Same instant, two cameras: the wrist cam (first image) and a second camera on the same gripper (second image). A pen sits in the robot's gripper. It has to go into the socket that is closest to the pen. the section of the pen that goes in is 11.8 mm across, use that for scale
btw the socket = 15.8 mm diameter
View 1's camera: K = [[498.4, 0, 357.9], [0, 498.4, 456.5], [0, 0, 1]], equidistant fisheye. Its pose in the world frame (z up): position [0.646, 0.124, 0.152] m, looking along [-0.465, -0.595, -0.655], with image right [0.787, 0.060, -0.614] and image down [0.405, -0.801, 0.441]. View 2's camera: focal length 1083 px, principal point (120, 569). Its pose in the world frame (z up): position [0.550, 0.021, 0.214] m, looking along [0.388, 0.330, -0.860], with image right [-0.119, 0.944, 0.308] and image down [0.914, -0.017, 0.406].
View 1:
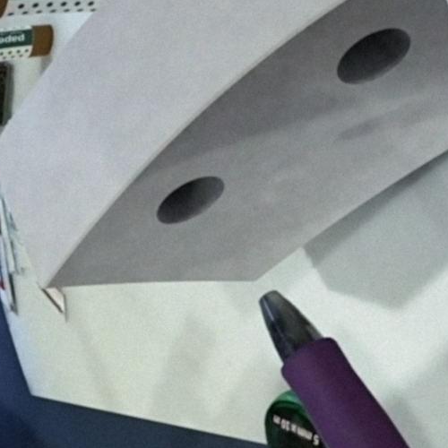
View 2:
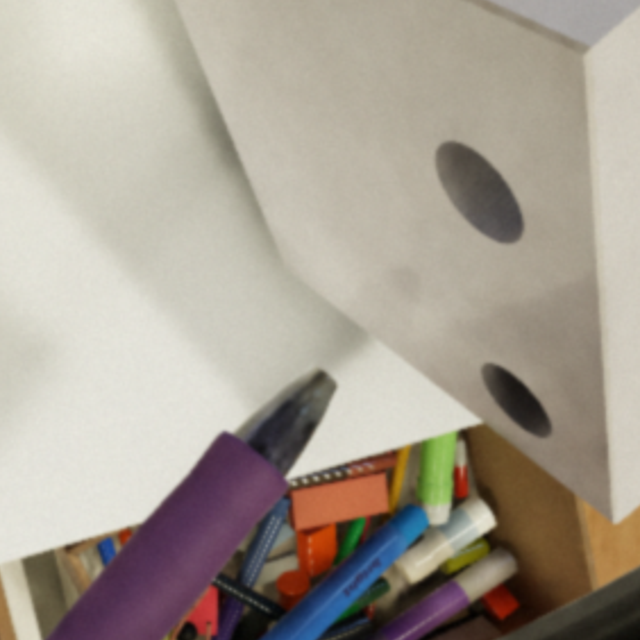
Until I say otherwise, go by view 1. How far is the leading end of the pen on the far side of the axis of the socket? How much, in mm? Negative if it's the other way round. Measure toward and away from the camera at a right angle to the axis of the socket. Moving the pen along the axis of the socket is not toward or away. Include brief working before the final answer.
View 1: leading end at (268, 297), socket at (190, 200)
View 2: leading end at (325, 376), socket at (478, 193)
Let g be the gap along the axis, d the offset away from view 1's camera, and s the offset to the right in view 1
s ≈ 3.7 mm
In view 1 it looks 23.1 mm out along the axis: 0.88 g + 0.48 d - 0.01 s = 23.1
In view 2 it looks 5.3 mm across the axis (down is positive): -0.98 d + 0.22 s = 5.3
Solving: g = 28.8 mm, d = -4.6 mm
Answer: -4.6

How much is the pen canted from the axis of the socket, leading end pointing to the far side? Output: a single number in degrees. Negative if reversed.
+10
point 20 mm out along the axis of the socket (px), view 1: (233, 275)
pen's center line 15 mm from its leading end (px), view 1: (309, 360)
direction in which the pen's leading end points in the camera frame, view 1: [-0.54, -0.84, 0.06]
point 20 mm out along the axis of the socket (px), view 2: (357, 296)
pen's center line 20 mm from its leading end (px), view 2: (226, 494)
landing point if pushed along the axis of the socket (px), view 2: (497, 231)
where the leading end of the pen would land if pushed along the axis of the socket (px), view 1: (201, 182)

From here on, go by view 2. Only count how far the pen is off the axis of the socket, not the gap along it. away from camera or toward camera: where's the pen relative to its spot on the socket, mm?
away from camera, 2.7 mm

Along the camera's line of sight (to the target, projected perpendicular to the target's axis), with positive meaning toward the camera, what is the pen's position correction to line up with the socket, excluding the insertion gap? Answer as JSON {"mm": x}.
{"mm": 2.7}
